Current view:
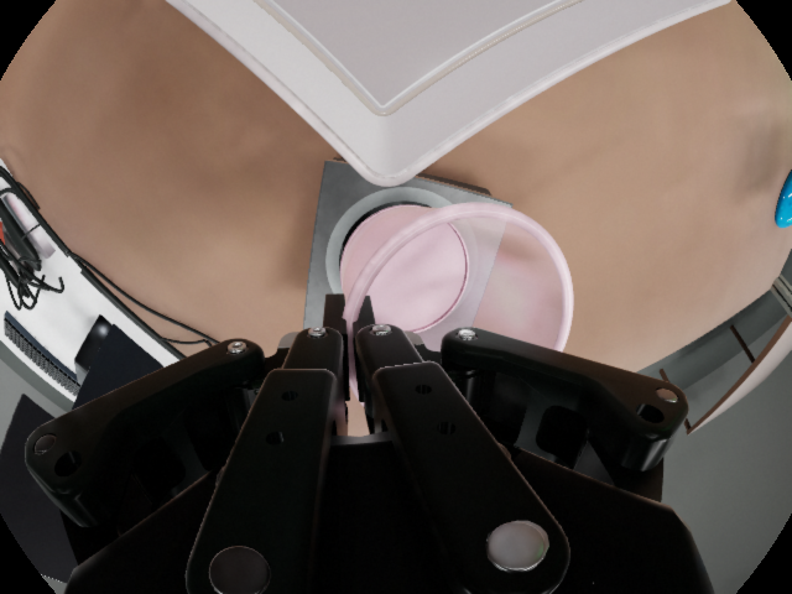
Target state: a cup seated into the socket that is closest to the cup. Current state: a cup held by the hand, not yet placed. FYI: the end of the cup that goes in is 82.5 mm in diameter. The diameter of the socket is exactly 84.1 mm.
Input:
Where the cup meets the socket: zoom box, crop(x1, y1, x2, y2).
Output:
crop(230, 180, 520, 470)
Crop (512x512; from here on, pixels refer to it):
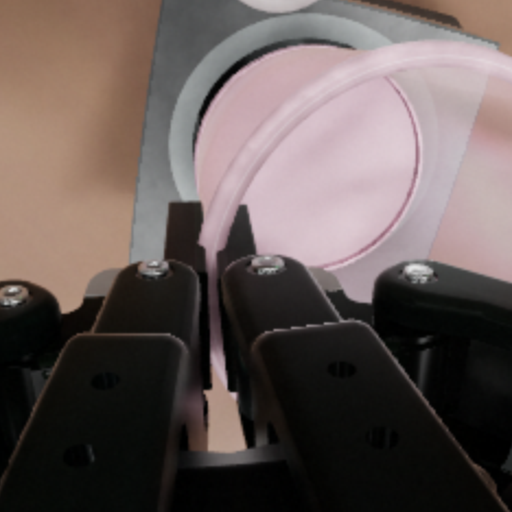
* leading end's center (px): x=311, y=162
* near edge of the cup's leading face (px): x=278, y=49
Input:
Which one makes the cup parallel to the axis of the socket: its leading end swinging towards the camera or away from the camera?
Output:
towards
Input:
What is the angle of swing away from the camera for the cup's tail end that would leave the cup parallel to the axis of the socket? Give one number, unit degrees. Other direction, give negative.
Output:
5
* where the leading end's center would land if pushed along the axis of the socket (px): x=309, y=152
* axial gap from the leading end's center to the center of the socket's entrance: 10.6 mm
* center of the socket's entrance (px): x=306, y=151
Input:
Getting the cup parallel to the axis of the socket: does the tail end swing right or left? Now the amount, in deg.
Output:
left, 10 deg
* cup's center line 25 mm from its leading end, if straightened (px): x=320, y=191
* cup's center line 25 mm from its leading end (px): x=332, y=181
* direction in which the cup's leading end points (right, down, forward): [-0.22, -0.31, 0.93]
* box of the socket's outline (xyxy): [193, 38, 417, 249]
